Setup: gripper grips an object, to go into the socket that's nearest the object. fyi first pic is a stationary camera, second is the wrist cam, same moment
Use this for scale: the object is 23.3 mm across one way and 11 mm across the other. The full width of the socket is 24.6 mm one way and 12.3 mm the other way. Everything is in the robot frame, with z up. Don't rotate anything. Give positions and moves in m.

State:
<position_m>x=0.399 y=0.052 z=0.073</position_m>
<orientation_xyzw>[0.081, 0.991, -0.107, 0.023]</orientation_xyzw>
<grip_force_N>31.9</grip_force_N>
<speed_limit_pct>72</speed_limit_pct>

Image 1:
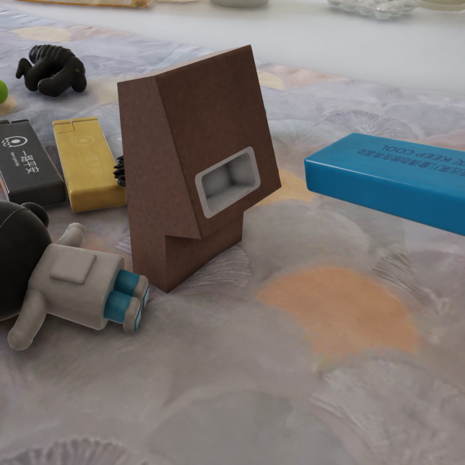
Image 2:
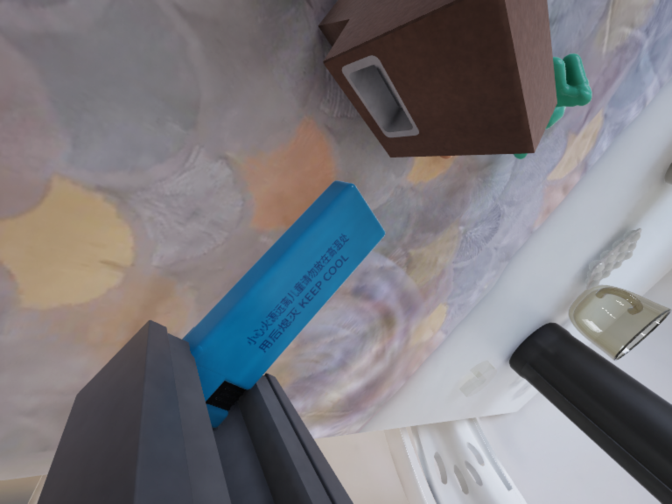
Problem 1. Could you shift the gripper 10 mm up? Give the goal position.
x=0.399 y=0.052 z=0.083
